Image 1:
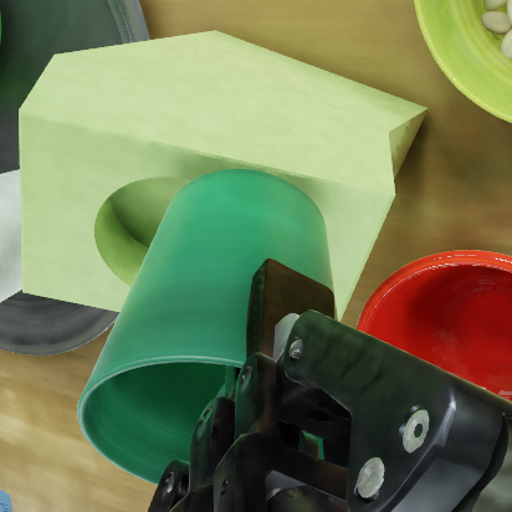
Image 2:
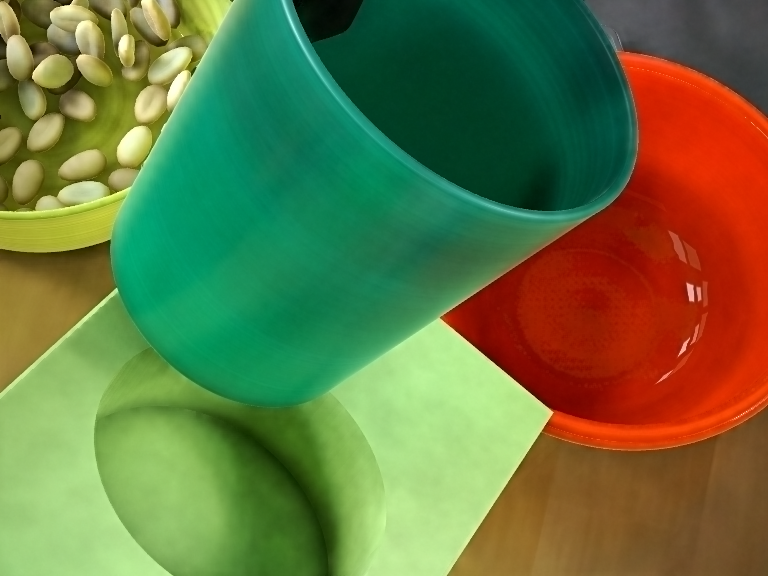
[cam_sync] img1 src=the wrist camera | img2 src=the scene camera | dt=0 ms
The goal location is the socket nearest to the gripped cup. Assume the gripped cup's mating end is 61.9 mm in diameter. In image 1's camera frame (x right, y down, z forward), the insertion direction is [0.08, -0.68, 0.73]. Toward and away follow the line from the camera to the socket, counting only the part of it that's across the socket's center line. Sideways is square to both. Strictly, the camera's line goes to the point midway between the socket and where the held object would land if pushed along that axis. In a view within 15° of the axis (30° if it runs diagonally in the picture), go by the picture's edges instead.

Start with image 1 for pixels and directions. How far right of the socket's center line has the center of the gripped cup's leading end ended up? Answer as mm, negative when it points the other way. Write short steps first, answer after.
Leading end at [246, 228], socket at [175, 244]
Gap along the axis ≈ 11.9 mm
Pushed straight in, it lands at [248, 207]
Its miss has a component of 65.0 px right
Scale that way ≈ 2.68 px/mm
Offset = 65.0 / 2.68 = 24.3 mm
=> +24.3
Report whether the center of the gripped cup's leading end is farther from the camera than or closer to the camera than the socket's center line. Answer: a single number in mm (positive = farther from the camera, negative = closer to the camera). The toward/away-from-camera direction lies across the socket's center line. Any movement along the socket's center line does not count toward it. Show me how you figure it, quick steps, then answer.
Image 1: leading end at [246, 228], socket at [175, 244]
Image 2: leading end at [232, 290], socket at [245, 467]
Let g be the gap along the axis, d the offset away from image 1's camera, and s the offset to the right in image 1
s ≈ 24.2 mm
In image 1 it looks -11.6 mm out along the axis: 0.67 g + 0.74 d - 0.05 s = -11.6
In image 2 it looks -24.4 mm across the axis (right is positive): 1.0 d + 0.01 s = -24.4
Solving: g = 11.7 mm, d = -24.6 mm
=> -24.6
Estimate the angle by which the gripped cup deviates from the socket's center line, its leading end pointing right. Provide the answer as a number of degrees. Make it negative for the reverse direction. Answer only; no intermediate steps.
0
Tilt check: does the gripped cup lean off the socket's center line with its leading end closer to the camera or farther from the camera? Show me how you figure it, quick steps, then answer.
Leading end at [246, 228]
50 mm back along its center line: [228, 342]
If it were straight, that would be at [231, 333]
The difference has a component of 10.4 px farther from the camera
At about 2.23 px/mm, that's 10.4 / 2.23 = 4.7 mm
Its tail end leans asin(4.7 / 50) = 5° that way, so its leading end points closer to the camera
=> Closer
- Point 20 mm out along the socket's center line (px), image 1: [166, 280]
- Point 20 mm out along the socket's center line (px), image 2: [289, 412]
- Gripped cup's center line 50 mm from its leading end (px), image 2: [364, 146]
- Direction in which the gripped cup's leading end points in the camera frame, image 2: [-0.54, 0.53, 0.66]
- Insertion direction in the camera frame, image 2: [-0.47, 0.59, 0.66]
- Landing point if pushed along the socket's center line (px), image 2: [208, 324]
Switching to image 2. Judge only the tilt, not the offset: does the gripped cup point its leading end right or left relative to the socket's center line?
Left
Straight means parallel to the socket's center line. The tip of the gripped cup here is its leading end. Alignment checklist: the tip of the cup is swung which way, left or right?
left
